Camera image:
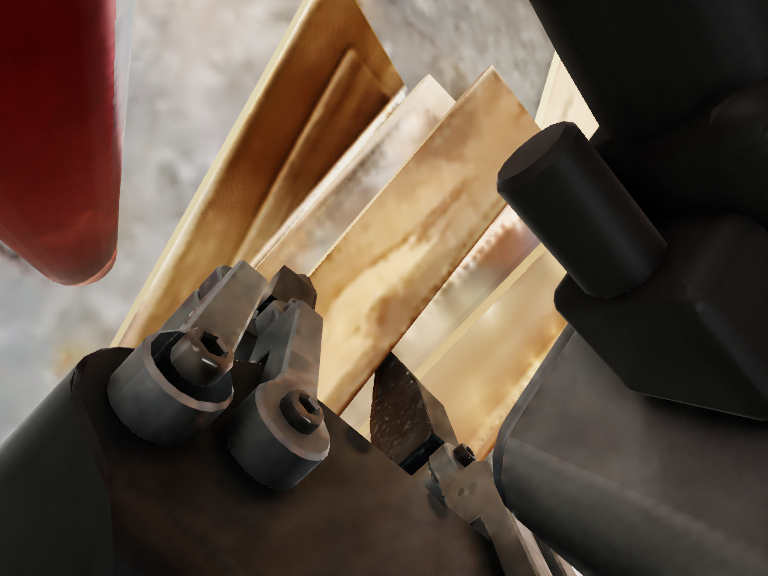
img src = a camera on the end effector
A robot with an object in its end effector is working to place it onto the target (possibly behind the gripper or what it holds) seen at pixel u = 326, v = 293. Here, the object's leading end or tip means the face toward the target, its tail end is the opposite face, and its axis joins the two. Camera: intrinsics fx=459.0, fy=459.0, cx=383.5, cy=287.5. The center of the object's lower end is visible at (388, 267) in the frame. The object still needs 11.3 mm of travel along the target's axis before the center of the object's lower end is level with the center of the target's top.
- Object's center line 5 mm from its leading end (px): (393, 266)
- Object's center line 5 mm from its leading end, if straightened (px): (393, 267)
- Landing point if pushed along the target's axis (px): (377, 269)
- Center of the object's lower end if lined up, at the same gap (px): (334, 293)
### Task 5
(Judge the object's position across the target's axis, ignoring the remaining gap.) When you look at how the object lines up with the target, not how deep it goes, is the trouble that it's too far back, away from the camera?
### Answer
Yes
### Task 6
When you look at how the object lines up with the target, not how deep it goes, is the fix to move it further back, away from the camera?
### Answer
No
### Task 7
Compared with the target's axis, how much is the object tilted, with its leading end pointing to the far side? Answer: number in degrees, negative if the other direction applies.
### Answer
-1
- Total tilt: 2°
